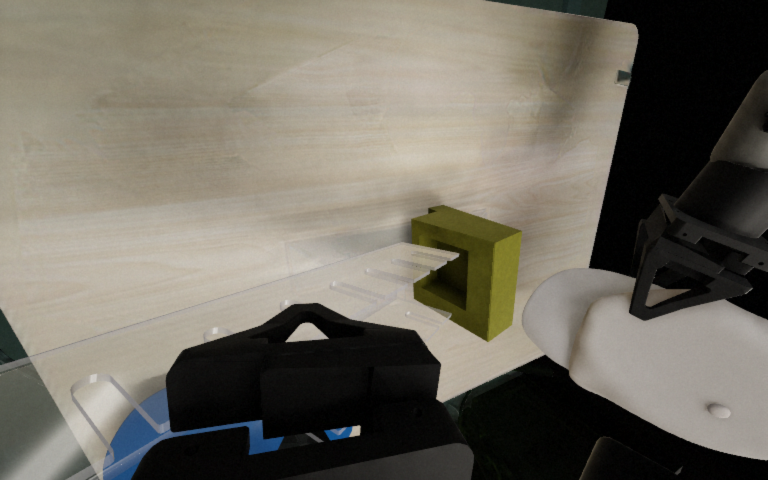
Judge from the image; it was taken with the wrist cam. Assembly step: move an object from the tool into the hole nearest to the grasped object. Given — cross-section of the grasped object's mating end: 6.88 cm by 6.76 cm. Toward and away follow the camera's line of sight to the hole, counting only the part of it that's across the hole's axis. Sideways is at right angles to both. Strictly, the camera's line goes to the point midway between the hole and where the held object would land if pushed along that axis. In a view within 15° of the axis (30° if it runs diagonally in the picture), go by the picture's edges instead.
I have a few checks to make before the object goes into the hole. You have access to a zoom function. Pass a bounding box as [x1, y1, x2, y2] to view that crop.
[280, 150, 540, 410]
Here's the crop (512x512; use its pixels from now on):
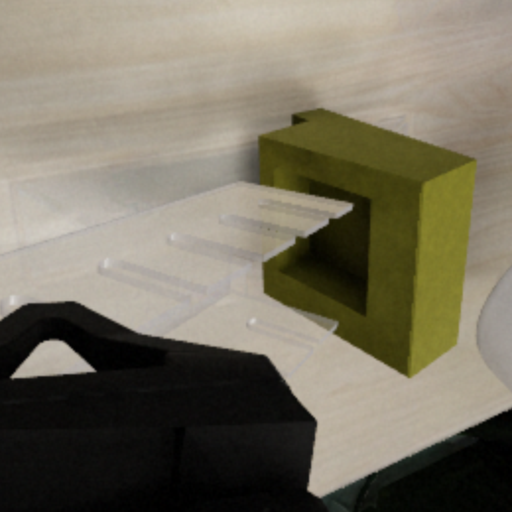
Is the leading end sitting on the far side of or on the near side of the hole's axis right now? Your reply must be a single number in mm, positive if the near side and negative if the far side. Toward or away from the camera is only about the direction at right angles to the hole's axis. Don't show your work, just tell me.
-3
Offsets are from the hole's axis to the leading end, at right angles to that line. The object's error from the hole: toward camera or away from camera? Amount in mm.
Away from camera, 3 mm.
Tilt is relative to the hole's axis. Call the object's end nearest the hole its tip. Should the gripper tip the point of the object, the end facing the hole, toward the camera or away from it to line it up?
Toward the camera
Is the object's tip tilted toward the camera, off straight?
No.
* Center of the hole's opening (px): (318, 238)
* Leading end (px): (284, 251)
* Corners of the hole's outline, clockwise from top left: (273, 166), (371, 198), (366, 317), (276, 269)
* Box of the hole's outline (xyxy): [273, 166, 371, 317]
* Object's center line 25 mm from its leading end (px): (264, 263)
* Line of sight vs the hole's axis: 49°
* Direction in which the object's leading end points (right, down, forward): [0.53, -0.14, 0.84]
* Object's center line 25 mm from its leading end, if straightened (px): (250, 266)
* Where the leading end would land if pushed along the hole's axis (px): (314, 237)
